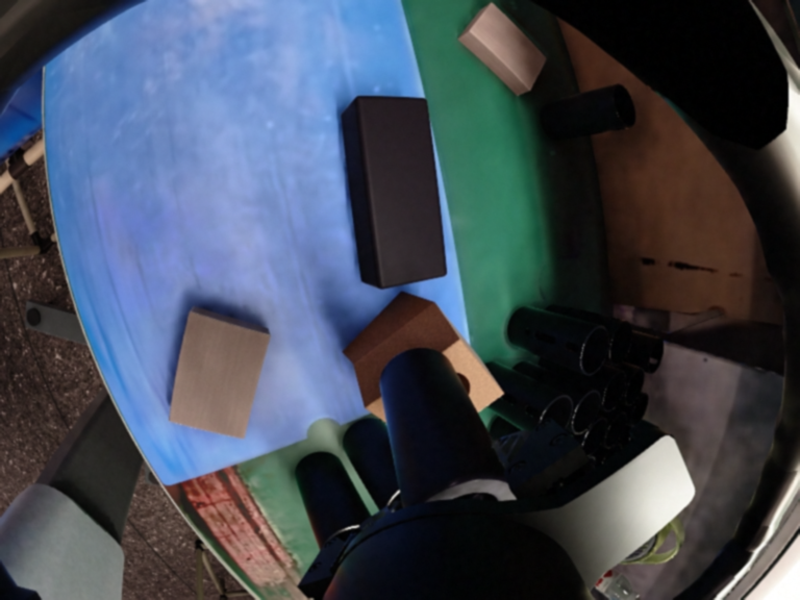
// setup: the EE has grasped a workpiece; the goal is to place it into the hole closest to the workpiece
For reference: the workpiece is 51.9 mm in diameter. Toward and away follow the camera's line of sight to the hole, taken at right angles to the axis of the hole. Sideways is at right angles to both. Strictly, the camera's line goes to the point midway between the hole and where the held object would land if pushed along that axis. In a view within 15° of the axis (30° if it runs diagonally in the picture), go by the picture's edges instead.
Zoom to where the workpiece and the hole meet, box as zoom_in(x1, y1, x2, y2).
zoom_in(260, 230, 560, 530)
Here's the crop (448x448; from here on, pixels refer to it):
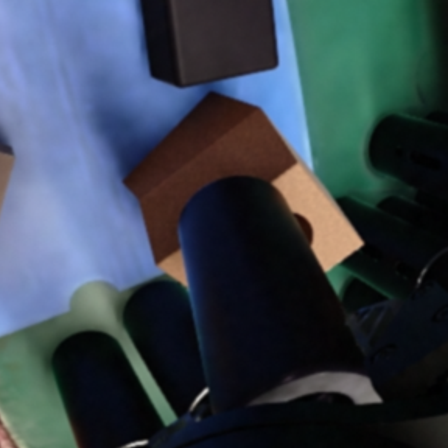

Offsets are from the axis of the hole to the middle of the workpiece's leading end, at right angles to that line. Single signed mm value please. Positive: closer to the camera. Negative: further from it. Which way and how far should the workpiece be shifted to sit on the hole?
-33.8

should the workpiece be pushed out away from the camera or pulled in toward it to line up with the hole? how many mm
pushed out away from the camera, 33.8 mm

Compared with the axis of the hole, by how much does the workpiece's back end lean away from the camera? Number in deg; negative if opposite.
-11

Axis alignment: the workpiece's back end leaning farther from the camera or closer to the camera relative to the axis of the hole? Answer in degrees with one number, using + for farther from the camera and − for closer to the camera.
-11

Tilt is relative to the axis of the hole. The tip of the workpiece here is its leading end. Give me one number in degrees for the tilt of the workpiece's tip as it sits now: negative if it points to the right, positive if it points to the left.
-3°

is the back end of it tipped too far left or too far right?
left

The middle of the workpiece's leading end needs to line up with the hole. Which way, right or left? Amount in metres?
right, 0.0083 m

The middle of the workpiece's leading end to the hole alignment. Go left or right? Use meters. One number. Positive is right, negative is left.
0.0083

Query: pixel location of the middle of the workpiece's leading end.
(234, 224)

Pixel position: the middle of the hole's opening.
(266, 250)

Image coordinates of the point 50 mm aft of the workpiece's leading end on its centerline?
(259, 295)

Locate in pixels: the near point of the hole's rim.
(251, 218)

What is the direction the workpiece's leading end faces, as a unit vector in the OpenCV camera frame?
[-0.15, -0.35, 0.92]

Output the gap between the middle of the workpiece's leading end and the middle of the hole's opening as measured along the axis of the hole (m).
0.0055 m

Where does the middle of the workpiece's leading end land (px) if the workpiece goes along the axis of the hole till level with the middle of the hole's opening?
(230, 216)

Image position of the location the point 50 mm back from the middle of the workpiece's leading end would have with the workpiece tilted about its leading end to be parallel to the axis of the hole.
(272, 307)
